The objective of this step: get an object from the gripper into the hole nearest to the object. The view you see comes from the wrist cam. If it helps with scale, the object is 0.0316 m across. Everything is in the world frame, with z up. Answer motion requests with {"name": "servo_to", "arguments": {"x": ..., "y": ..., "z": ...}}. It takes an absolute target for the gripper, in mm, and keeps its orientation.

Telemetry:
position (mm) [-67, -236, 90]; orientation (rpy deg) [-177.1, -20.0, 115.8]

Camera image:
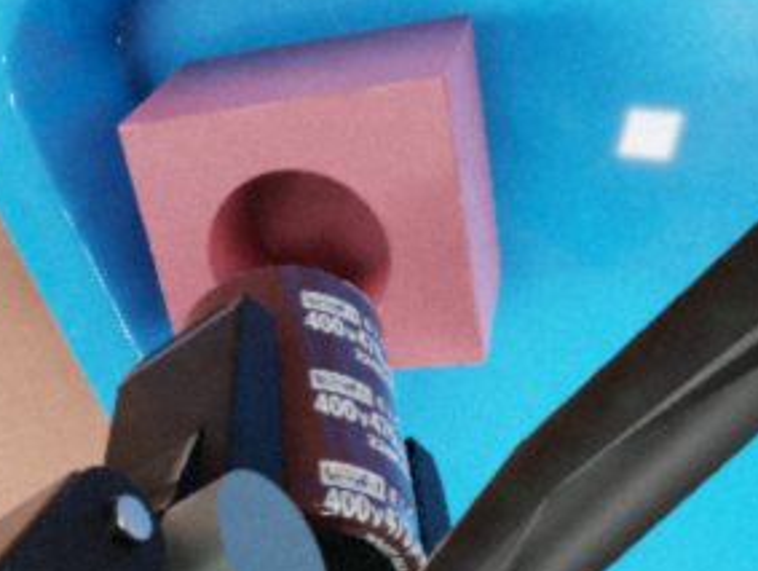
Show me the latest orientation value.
[-177.1, -20.0, 115.8]
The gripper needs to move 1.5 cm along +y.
{"name": "servo_to", "arguments": {"x": -67, "y": -221, "z": 90}}
